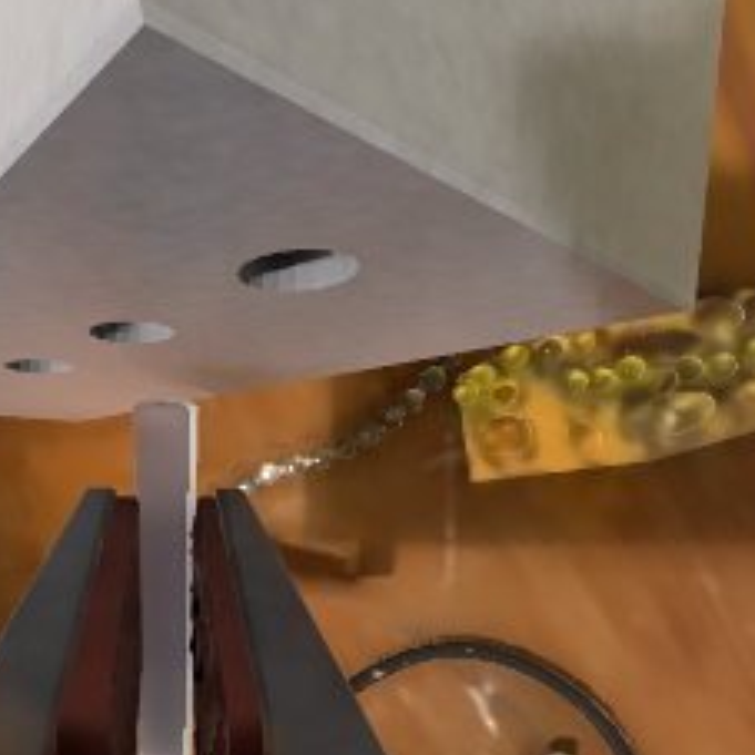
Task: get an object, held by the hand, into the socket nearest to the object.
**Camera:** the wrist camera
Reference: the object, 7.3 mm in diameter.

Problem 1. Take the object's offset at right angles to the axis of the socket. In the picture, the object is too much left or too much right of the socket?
Too much right
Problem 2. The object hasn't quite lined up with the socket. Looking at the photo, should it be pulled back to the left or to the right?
It should be pulled back to the left.
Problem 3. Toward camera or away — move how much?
3 mm toward the camera.
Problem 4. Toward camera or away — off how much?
3 mm away from the camera.
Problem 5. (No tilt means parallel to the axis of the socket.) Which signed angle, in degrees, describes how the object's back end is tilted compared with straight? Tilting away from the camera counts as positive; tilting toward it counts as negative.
+12°
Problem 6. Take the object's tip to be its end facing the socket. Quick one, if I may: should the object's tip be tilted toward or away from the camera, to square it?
Away
